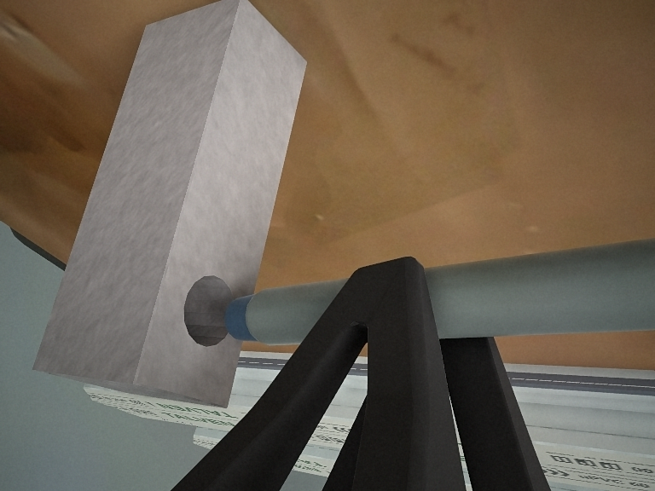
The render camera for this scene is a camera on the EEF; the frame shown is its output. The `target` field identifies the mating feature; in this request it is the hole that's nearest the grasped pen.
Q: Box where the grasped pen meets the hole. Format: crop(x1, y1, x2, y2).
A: crop(110, 160, 340, 390)
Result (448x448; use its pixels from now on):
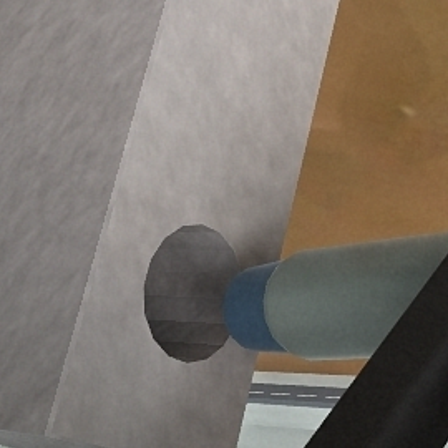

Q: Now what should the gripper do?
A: Swing the grasped pen's tail end 5° down in the image and 11° away from the camera, pivoting on its leading end. Move the grasped pen 0.17 cm up in the image and 0.23 cm towards the camera. Then guide it straight in.

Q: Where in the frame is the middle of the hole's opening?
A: (195, 293)

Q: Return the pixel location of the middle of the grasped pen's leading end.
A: (257, 309)

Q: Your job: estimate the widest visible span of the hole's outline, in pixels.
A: 140

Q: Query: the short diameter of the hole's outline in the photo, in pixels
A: 98

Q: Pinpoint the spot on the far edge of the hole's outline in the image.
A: (242, 295)

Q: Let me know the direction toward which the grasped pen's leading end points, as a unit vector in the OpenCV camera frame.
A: [-0.70, 0.13, 0.70]

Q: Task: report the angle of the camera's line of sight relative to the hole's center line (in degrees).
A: 45

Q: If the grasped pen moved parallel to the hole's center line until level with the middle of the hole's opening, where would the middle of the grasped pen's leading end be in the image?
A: (206, 306)

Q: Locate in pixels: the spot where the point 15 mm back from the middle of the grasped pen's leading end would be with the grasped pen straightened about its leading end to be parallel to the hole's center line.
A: (350, 313)

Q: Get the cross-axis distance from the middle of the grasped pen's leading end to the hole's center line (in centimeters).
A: 0.29
